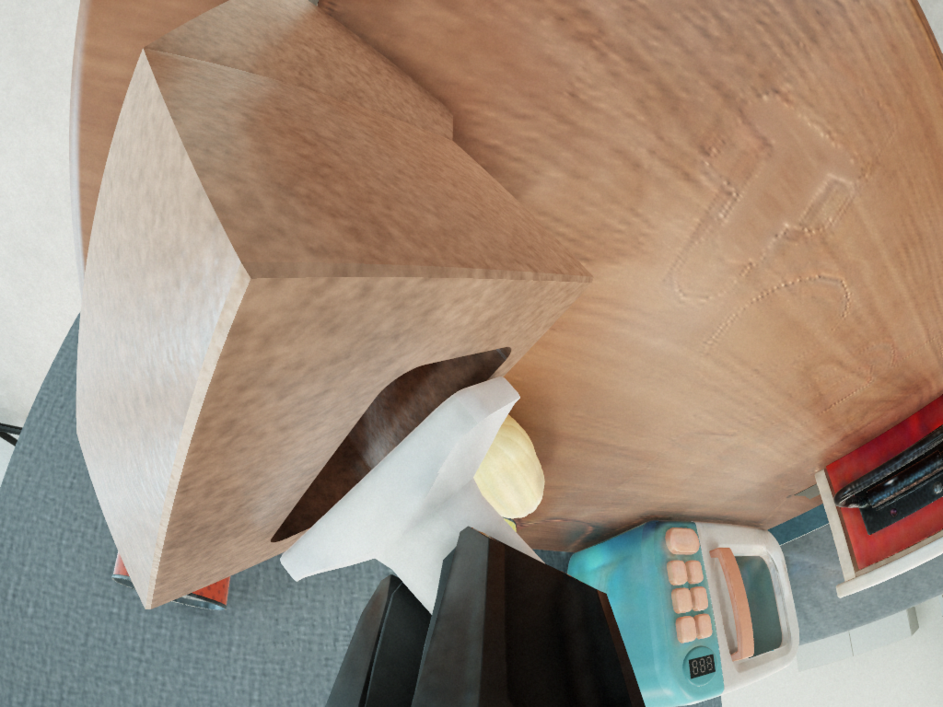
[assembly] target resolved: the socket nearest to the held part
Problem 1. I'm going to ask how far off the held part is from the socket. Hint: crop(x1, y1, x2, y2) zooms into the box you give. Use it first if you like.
crop(230, 190, 630, 590)
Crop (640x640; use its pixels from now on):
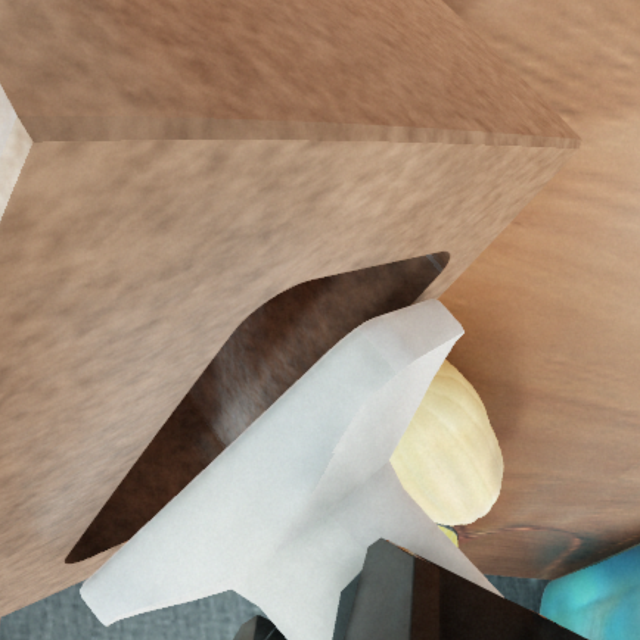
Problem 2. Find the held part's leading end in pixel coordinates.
x=250, y=450
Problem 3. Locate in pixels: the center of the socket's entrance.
x=241, y=426
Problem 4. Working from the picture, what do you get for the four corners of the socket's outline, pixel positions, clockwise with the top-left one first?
x=265, y=289, x=466, y=246, x=231, y=493, x=54, y=572
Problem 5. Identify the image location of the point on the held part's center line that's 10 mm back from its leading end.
x=310, y=523
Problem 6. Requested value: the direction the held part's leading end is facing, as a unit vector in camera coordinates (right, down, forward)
[-0.65, -0.74, 0.19]
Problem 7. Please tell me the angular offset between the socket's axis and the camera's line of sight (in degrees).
76
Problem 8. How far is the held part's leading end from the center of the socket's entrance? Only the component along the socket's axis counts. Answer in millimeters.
2.7 mm
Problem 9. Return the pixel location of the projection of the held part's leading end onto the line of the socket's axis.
x=255, y=446
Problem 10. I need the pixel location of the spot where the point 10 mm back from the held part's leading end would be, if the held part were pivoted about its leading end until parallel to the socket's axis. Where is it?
x=304, y=527
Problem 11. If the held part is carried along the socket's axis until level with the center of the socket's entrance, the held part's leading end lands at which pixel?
x=236, y=430
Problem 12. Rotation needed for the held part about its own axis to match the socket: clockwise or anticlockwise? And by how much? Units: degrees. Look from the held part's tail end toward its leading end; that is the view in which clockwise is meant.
14 degrees anticlockwise
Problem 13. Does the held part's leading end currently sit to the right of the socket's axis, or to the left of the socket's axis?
left
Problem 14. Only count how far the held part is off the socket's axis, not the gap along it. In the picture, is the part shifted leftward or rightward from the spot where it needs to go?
It's shifted leftward.
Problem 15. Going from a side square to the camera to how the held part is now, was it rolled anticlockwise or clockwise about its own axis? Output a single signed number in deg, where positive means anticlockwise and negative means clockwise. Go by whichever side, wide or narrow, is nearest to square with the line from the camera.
33
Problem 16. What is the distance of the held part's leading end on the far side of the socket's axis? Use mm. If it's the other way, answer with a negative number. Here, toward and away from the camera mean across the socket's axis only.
0.2
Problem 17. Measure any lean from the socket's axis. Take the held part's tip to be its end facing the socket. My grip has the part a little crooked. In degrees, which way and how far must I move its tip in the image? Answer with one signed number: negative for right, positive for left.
-4°
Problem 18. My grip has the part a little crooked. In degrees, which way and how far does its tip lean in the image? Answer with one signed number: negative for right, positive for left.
4°
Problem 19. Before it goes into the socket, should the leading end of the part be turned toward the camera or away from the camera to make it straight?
away
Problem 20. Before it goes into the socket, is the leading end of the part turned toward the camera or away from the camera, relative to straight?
toward
